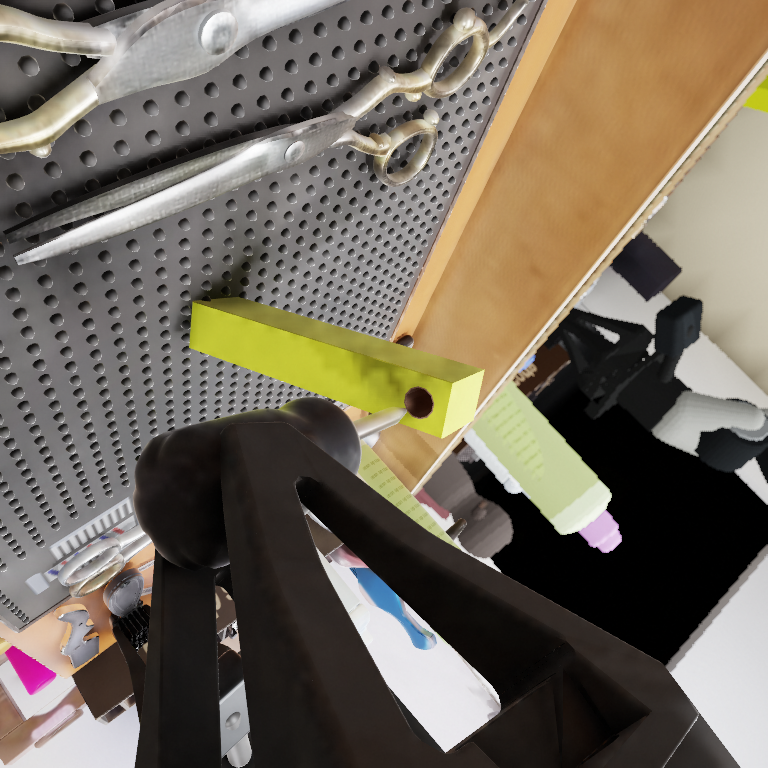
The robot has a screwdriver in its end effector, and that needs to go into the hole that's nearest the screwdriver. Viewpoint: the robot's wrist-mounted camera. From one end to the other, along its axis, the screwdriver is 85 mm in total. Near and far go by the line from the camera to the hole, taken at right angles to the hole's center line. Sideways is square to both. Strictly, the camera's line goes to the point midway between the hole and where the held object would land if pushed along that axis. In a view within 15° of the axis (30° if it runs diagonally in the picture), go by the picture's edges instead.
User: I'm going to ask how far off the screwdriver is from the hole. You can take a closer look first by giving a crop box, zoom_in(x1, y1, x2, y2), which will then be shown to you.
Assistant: zoom_in(320, 330, 460, 470)
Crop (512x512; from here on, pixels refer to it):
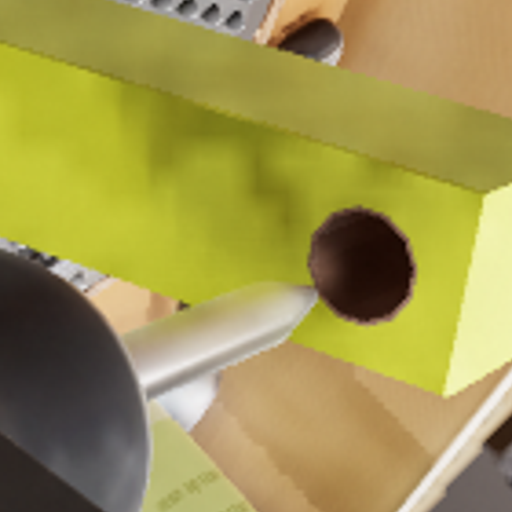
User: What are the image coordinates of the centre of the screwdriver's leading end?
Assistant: [310, 294]
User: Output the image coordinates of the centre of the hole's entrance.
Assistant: [361, 266]
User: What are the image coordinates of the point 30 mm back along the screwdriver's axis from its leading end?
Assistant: [95, 384]
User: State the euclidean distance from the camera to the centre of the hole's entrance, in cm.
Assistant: 17.7 cm
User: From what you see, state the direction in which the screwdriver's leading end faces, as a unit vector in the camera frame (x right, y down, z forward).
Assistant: [0.49, -0.16, 0.86]
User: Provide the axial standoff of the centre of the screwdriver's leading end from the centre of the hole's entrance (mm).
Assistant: 1.7 mm
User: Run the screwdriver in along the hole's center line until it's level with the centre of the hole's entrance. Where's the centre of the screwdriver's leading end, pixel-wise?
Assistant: [321, 289]
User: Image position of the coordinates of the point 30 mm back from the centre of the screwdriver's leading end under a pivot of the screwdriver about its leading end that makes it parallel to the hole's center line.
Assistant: [94, 392]
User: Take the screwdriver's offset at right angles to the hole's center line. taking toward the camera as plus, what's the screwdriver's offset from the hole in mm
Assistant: -4.1 mm
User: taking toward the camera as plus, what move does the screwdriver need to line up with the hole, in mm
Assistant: +4.1 mm
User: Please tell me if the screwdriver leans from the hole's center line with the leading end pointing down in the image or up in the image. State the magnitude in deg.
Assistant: down, 0.8°
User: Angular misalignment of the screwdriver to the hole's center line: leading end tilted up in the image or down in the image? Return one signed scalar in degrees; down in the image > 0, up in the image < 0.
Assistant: 0.8
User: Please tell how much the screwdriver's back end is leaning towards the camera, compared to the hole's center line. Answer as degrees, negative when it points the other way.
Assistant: 0.7
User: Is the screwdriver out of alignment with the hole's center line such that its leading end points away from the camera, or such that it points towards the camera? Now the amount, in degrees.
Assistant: away, 0.7°
